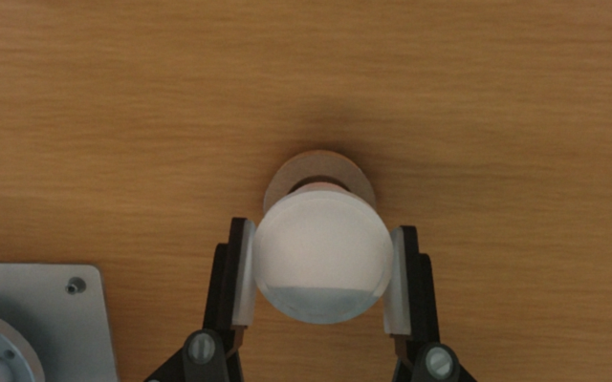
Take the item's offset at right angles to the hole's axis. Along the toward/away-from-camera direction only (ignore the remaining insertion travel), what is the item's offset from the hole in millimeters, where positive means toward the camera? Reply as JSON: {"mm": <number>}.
{"mm": 4.4}
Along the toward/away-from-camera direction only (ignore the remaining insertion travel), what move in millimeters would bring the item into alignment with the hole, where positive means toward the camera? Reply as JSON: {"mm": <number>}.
{"mm": -4.4}
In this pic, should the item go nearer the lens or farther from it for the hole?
Farther
